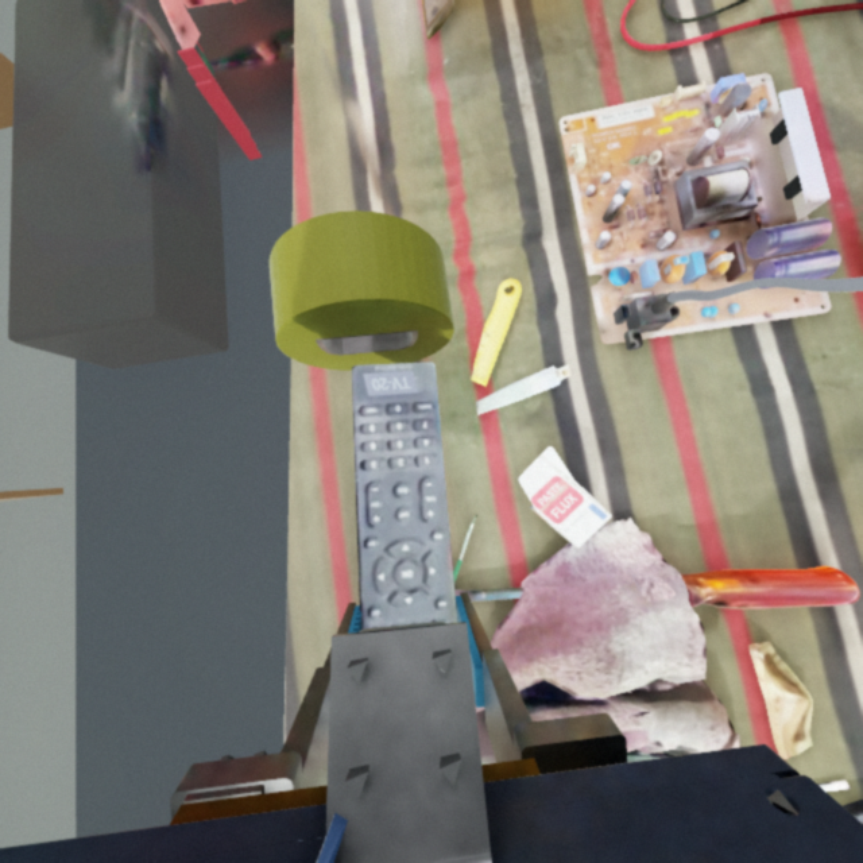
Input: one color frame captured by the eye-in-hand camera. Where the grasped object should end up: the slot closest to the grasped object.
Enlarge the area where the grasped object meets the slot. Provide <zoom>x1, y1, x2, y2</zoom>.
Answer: <zoom>100, 280, 610, 790</zoom>
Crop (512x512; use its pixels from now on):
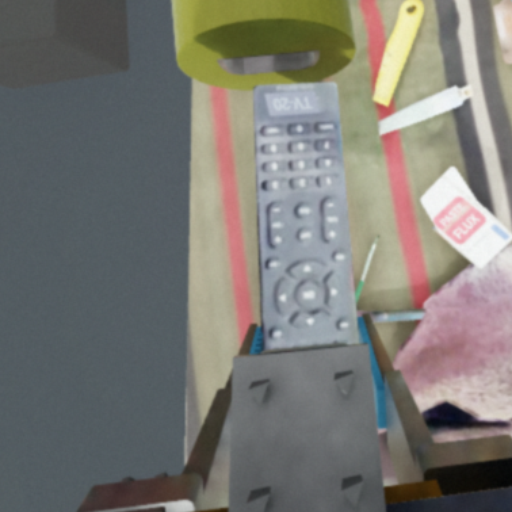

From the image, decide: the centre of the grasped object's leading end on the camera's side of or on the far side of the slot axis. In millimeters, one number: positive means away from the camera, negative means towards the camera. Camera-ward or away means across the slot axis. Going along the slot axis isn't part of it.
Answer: -7.0

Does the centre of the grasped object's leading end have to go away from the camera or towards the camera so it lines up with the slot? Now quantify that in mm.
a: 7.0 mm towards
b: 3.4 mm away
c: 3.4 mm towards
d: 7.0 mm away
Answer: d

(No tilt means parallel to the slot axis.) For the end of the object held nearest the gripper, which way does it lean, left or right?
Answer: left

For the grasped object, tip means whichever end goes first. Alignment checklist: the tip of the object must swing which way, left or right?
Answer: left

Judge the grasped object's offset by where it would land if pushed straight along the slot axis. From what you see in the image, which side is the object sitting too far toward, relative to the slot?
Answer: The right

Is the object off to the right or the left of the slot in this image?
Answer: The right

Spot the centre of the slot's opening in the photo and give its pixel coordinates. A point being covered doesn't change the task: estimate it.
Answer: (271, 64)

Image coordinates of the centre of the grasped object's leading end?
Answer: (295, 88)

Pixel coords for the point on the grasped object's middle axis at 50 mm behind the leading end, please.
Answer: (301, 181)

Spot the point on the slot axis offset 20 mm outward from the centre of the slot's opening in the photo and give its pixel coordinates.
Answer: (275, 98)

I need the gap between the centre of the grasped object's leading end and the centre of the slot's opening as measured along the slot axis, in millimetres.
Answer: 17.6 mm

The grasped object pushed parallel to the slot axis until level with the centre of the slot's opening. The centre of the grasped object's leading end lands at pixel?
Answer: (291, 57)
